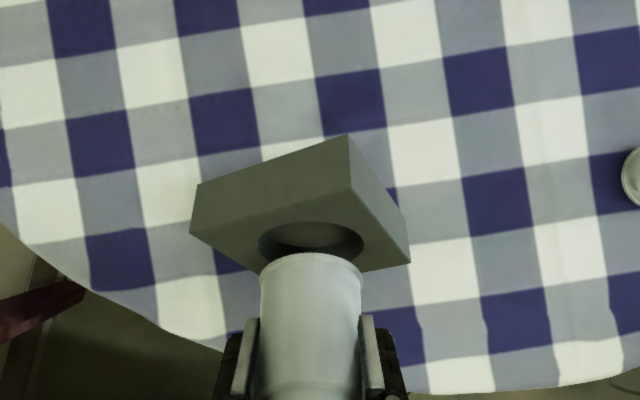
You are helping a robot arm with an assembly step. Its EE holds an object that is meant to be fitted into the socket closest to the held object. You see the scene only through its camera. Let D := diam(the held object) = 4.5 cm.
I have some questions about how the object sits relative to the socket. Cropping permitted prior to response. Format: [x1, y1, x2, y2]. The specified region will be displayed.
[200, 100, 500, 400]
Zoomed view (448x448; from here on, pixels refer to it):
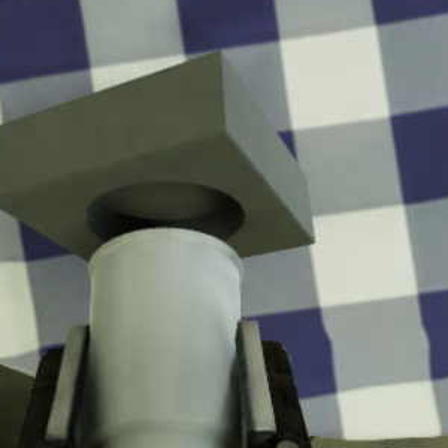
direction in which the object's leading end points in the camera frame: [-0.01, -0.74, 0.67]
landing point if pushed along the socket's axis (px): [165, 224]
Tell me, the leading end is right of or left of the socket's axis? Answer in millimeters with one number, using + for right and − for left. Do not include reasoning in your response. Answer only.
+0.2
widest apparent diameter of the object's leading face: 153 px
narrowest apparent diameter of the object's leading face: 81 px
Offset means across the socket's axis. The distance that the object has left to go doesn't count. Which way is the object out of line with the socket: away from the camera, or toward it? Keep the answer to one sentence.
It is out of line away from the camera.
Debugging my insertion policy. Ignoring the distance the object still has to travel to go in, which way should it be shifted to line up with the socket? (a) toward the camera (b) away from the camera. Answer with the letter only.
a
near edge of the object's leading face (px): [165, 227]
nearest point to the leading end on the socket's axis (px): [164, 267]
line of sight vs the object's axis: 59°
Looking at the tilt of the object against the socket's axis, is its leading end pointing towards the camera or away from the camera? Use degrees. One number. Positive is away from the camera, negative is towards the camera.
+10
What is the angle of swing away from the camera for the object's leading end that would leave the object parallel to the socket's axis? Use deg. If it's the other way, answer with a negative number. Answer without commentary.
-10
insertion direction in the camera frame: [-0.01, -0.84, 0.54]
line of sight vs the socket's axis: 64°
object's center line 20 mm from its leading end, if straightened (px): [165, 340]
